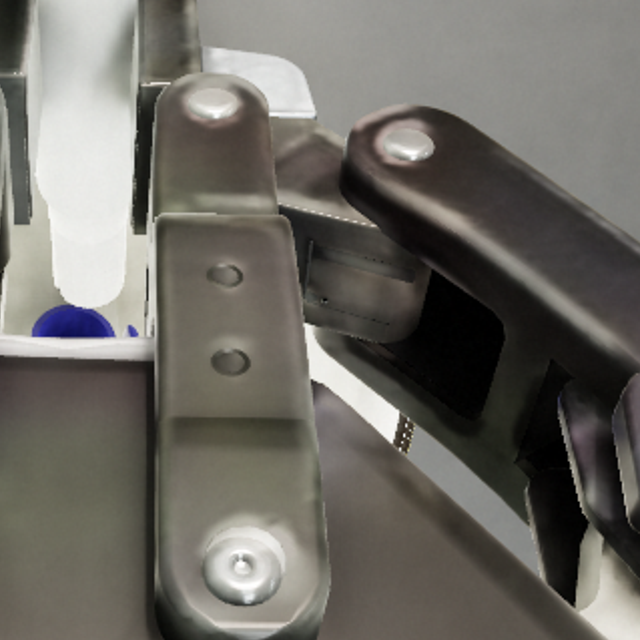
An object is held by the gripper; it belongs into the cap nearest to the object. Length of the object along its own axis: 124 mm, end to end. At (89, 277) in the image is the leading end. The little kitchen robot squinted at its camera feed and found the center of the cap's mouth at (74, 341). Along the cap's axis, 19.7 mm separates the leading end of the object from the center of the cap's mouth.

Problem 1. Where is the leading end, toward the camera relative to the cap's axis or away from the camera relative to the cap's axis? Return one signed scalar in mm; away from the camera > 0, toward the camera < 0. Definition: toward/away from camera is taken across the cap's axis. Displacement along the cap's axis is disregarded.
1.9
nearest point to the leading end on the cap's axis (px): (88, 286)

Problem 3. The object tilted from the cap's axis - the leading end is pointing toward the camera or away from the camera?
away

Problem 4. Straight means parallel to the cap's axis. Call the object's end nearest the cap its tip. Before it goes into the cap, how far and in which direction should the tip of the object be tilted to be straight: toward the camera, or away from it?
2.7° toward the camera
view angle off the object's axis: 30.0°
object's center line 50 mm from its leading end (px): (87, 91)
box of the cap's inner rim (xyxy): [37, 309, 110, 374]
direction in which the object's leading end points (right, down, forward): [0.05, 0.50, 0.87]
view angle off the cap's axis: 28.9°

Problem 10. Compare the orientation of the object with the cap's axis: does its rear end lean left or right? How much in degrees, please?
left, 7.5°
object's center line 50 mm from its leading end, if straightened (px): (138, 88)
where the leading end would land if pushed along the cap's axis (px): (74, 332)
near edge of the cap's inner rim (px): (65, 373)
